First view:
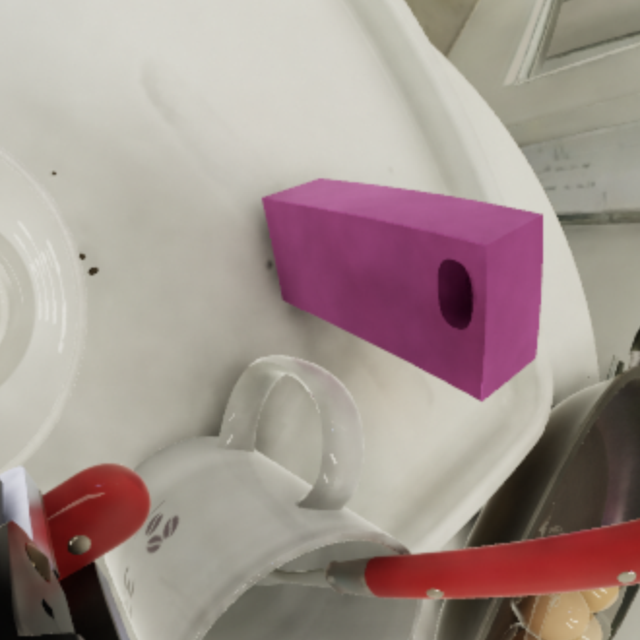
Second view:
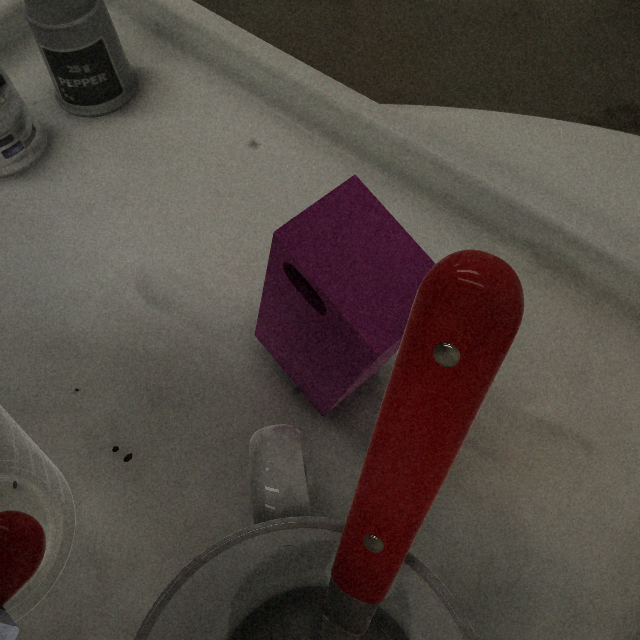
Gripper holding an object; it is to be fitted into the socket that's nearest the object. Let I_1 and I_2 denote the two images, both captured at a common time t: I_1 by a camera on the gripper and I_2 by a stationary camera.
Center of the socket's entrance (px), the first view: [454, 294]
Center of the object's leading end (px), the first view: [143, 481]
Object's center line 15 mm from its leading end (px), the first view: [79, 522]
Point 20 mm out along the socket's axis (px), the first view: [404, 323]
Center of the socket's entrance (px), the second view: [304, 288]
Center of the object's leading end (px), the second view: [35, 519]
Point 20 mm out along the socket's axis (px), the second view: [249, 330]
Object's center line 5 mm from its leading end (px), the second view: [19, 535]
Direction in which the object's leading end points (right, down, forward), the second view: [0.64, -0.68, 0.37]
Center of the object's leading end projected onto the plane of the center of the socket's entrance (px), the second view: [317, 303]
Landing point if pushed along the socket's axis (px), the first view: [456, 315]
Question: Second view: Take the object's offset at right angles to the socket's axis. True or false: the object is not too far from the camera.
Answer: True
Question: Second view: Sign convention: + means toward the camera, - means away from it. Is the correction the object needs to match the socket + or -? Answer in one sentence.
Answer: The correction is -.
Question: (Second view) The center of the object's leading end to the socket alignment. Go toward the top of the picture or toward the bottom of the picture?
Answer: Up
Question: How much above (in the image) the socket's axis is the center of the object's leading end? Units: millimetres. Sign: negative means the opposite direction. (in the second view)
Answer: -5.5
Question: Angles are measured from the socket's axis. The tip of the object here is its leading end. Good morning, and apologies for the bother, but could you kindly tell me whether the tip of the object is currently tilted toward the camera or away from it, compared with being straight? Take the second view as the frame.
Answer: Away
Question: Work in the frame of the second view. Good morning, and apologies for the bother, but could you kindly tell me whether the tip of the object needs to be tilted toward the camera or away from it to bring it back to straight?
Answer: Toward
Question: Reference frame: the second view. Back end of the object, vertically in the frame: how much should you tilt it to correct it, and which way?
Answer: 8°, up
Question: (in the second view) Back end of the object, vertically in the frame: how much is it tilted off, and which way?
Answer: 8°, down
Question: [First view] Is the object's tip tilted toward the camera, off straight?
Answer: Yes.
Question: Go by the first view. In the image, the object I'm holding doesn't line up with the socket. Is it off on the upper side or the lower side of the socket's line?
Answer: lower
